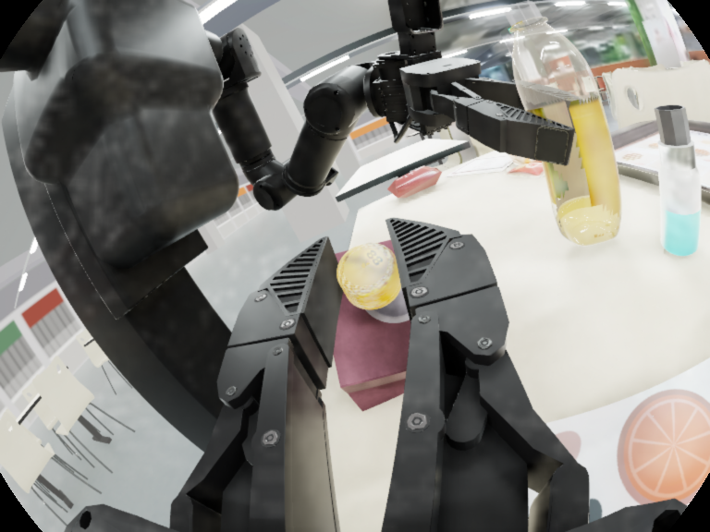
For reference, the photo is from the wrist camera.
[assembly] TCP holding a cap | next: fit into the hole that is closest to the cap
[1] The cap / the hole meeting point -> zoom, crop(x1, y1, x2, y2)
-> crop(280, 210, 440, 370)
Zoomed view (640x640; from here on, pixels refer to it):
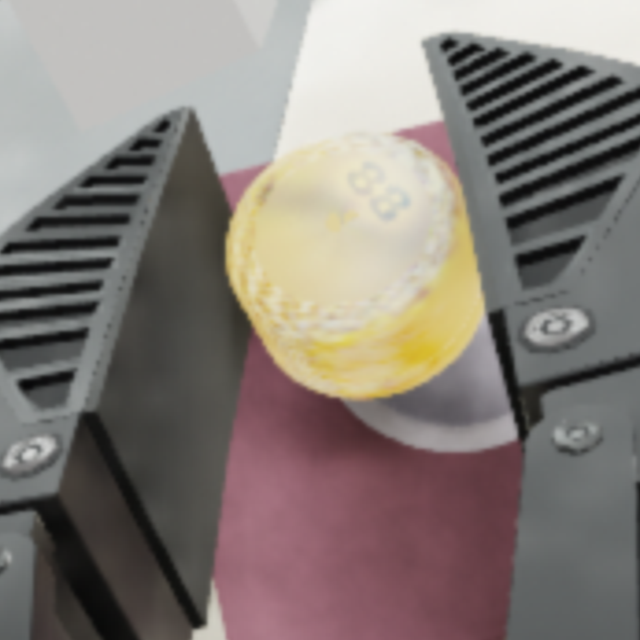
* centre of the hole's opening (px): (454, 321)
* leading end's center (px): (372, 294)
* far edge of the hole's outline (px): (448, 225)
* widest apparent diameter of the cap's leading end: 234 px
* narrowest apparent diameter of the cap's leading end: 195 px
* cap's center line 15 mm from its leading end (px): (344, 232)
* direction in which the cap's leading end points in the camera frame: [0.27, 0.55, 0.79]
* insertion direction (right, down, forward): [0.11, 0.53, 0.84]
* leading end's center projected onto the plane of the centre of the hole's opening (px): (378, 349)
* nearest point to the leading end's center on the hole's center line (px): (455, 263)
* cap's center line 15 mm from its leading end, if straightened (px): (365, 234)

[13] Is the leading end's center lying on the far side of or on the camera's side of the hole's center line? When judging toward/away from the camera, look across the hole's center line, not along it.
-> camera's side

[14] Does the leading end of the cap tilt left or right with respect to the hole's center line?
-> right

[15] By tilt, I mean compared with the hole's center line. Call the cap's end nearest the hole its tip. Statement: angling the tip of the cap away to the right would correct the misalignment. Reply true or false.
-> false

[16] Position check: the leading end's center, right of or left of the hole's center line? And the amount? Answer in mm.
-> left, 11.2 mm

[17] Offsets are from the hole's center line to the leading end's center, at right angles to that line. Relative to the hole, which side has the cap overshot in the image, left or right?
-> Left
